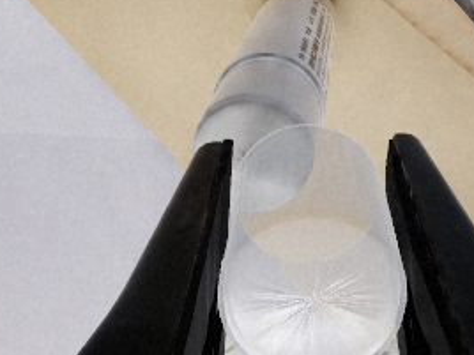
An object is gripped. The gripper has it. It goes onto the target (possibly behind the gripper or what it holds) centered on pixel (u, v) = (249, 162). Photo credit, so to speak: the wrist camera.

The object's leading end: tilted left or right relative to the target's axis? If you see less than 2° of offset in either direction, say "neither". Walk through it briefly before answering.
Leading end at (307, 194)
20 mm back along its center line: (311, 274)
If it were straight, that would be at (295, 276)
The difference has a component of 15.5 px right
At about 7.19 px/mm, that's 15.5 / 7.19 = 2.2 mm
Its back end leans asin(2.2 / 20) = 6° that way, so its leading end points left
So: Left
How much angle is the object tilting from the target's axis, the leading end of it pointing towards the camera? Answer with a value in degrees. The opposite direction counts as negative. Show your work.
Leading end at (307, 194)
20 mm back along its center line: (311, 274)
If it were straight, that would be at (295, 276)
The difference has a component of 5.1 px closer to the camera
At about 6.42 px/mm, that's 5.1 / 6.42 = 0.8 mm
Its back end leans asin(0.8 / 20) = 2° that way, so its leading end points farther from the camera
So: -2
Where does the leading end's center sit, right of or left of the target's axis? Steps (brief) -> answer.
Leading end at (307, 194), target at (249, 162)
Gap along the axis ≈ 6.8 mm
Pushed straight on, it lands at (310, 173)
Its miss has a component of 62.3 px right
Scale that way ≈ 5.46 px/mm
Offset = 62.3 / 5.46 = 11.4 mm
So: Right
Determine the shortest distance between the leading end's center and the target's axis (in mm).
11.5 mm
